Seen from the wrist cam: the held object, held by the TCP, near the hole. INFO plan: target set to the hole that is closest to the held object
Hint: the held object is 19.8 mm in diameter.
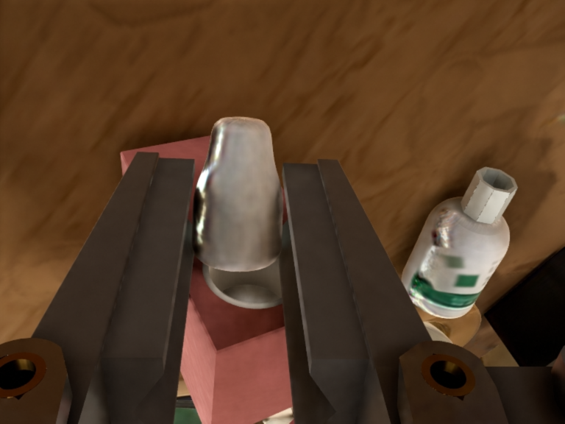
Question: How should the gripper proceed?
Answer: Tilt the held object's back end 2° right and 22° to the near side, pivoting on its leading end. Shift the held object 4.3 mm right. Then guide it straight in.
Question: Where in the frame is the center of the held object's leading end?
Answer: (236, 255)
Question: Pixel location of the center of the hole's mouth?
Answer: (254, 267)
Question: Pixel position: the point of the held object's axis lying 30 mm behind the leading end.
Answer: (244, 120)
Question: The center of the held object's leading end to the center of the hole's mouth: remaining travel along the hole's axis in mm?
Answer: 4.0 mm
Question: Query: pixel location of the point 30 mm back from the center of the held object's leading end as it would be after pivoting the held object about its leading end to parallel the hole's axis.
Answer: (246, 144)
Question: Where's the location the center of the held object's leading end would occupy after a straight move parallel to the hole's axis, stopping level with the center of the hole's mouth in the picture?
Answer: (235, 267)
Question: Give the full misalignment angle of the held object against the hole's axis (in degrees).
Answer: 22°
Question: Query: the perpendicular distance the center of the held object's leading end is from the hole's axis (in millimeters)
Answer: 4.4 mm
